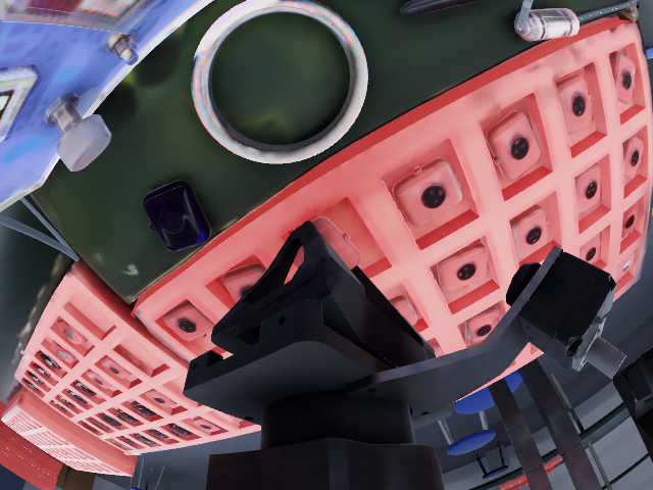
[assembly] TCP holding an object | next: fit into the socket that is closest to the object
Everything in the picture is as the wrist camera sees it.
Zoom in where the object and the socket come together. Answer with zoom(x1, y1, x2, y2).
zoom(230, 130, 470, 370)
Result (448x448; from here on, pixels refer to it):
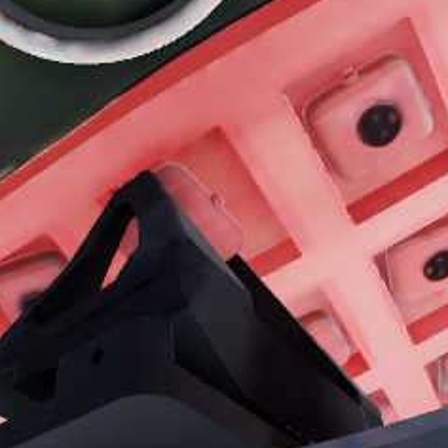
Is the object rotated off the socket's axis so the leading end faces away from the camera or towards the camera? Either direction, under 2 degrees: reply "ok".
Towards
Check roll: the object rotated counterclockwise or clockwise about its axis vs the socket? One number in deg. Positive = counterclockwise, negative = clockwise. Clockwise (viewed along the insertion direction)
7
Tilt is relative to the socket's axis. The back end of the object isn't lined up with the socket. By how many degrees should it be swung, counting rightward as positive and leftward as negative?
-3°
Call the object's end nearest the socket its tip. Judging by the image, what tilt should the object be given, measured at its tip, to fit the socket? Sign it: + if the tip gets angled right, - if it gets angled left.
3°
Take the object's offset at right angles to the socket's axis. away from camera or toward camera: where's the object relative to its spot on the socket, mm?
toward camera, 6.2 mm
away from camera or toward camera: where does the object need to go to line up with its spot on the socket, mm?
away from camera, 6.2 mm
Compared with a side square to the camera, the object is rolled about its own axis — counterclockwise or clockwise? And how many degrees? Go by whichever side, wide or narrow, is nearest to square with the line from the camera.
30 degrees counterclockwise
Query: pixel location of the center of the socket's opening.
(204, 229)
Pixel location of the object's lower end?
(171, 224)
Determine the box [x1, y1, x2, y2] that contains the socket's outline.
[93, 123, 303, 315]
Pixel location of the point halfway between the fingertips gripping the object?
(179, 223)
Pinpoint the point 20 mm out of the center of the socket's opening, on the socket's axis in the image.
(210, 264)
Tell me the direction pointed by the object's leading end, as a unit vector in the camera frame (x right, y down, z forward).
[-0.13, -0.56, 0.82]
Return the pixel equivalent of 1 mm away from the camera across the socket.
2.4
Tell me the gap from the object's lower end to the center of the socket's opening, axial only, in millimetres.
3.9
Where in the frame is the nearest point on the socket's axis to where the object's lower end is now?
(205, 235)
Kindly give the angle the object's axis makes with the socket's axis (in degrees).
5
